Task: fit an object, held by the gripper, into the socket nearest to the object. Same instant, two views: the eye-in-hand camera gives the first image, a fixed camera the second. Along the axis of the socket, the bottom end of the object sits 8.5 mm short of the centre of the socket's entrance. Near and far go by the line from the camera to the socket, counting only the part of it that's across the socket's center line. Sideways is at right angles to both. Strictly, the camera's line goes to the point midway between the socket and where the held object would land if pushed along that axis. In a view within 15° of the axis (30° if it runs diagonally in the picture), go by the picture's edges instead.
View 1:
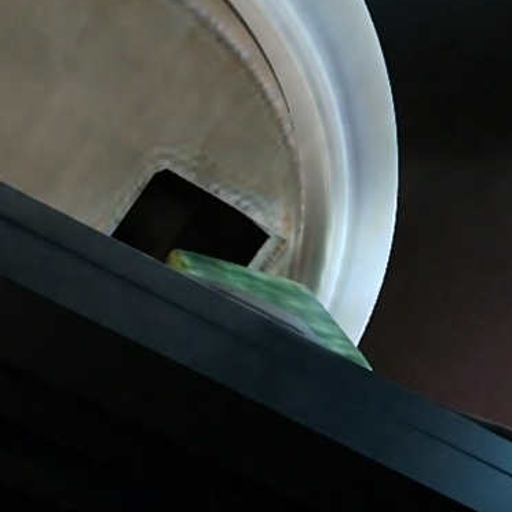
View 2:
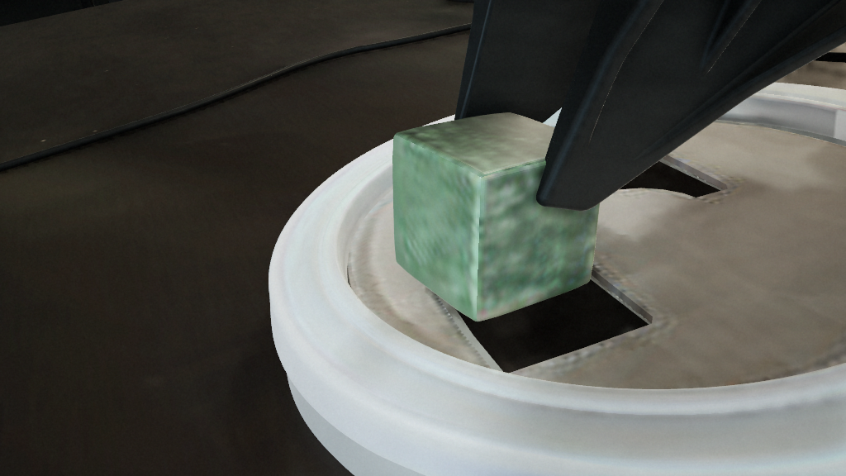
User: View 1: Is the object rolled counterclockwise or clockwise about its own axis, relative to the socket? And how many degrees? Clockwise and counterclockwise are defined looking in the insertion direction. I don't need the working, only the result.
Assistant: 13 degrees counterclockwise

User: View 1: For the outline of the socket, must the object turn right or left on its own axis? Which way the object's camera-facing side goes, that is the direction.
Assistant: right

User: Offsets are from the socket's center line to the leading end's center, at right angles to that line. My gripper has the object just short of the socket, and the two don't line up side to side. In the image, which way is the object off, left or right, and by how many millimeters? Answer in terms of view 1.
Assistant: Right, 0.6 mm

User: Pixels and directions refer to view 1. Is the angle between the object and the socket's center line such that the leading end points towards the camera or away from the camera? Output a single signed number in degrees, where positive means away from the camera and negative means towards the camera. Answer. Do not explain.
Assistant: 8

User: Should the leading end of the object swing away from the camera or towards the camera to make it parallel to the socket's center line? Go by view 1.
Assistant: towards

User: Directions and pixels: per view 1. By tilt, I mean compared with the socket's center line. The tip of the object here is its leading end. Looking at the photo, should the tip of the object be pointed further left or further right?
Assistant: It should be pointed further left.

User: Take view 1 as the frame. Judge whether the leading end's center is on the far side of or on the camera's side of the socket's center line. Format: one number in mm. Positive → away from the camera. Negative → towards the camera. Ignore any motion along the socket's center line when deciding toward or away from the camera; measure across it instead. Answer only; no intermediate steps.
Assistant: 8.6
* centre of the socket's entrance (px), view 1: x=174, y=279
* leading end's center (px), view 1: x=210, y=331
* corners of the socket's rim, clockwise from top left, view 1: x=160, y=164, x=291, y=238, x=185, y=375, x=46, y=323
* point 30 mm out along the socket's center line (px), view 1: x=236, y=381
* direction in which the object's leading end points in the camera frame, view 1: [-0.25, -0.35, 0.90]
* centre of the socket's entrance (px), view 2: x=535, y=304
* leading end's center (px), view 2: x=490, y=274
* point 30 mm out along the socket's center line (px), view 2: x=522, y=173
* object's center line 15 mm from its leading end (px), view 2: x=493, y=207
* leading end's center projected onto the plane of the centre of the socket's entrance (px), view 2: x=494, y=308
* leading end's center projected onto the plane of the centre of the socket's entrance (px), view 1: x=194, y=305
